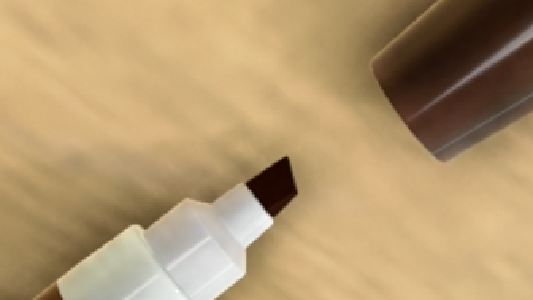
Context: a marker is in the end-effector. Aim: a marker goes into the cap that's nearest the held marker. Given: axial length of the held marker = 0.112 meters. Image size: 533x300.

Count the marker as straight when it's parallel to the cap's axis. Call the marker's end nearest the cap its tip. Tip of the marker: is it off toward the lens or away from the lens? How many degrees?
Away from the lens, 14°

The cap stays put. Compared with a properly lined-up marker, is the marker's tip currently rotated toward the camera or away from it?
The tip is rotated 14° away from the camera.

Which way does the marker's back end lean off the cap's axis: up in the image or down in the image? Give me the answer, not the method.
down

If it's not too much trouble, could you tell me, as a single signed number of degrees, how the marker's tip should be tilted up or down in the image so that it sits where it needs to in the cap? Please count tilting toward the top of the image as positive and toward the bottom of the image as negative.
-3°

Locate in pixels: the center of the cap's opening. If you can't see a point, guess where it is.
(407, 112)

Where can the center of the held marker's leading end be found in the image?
(296, 166)

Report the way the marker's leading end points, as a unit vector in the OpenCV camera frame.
[0.77, -0.61, -0.19]

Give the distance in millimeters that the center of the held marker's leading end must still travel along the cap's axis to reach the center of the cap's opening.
15.2 mm

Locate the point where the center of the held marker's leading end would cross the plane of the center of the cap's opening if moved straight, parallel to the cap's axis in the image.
(396, 93)

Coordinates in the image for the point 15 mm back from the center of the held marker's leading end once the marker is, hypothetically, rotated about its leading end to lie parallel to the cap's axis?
(205, 233)
